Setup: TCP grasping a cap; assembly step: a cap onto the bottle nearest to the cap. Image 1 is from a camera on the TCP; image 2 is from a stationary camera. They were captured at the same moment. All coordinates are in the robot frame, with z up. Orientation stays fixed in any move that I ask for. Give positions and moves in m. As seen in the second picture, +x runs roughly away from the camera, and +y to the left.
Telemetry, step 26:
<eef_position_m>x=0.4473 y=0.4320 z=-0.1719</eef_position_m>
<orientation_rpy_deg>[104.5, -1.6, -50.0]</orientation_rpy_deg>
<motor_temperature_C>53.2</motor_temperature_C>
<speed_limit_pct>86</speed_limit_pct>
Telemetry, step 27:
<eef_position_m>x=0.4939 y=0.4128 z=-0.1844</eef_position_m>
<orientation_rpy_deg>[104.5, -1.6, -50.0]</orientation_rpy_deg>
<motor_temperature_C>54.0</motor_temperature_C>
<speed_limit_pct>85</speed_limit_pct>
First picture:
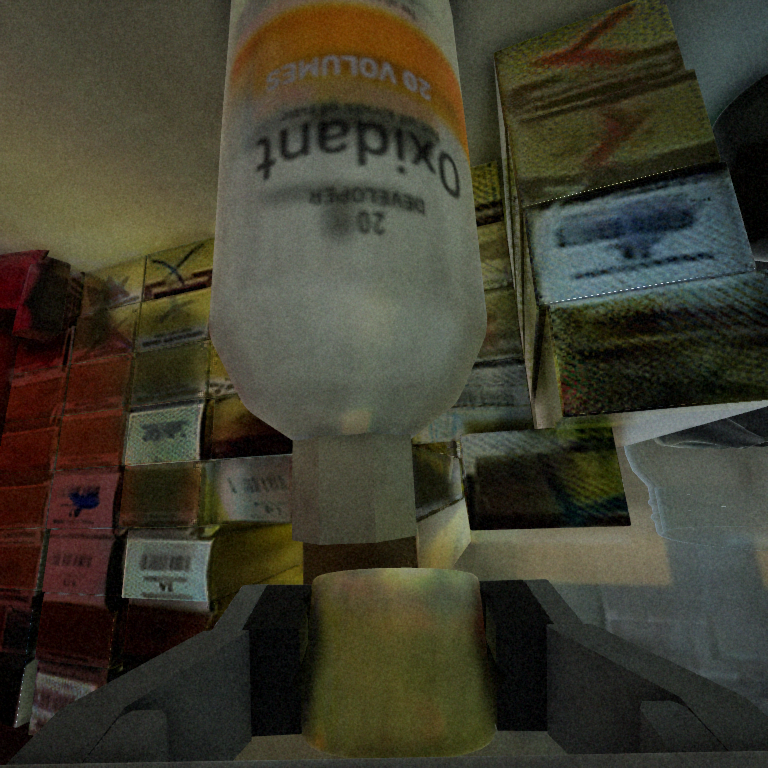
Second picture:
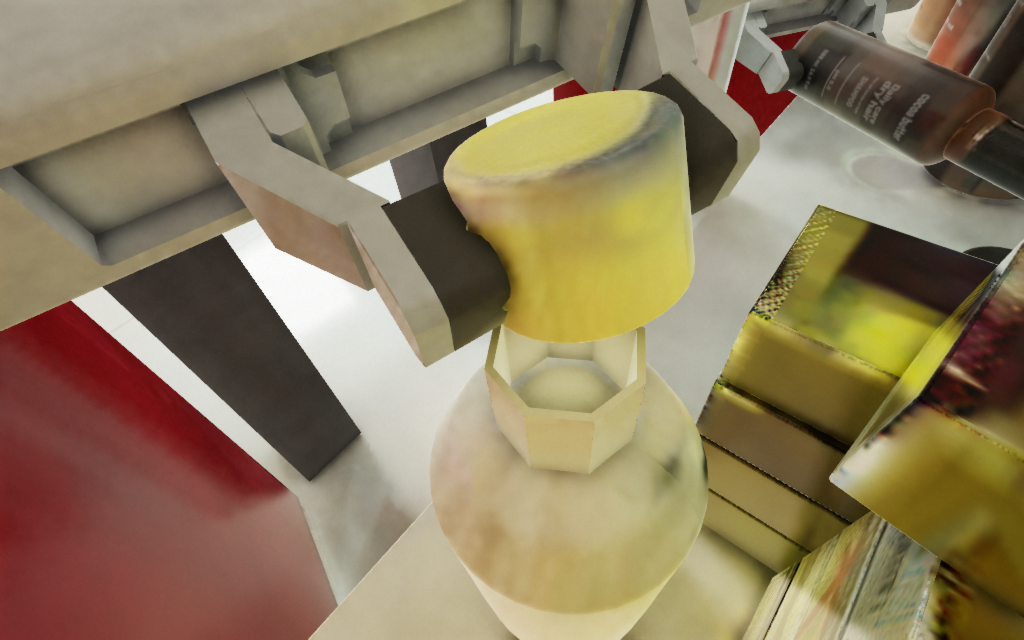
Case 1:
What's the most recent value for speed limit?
85%
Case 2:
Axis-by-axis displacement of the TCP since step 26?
x=0.0466 y=-0.0192 z=-0.0125
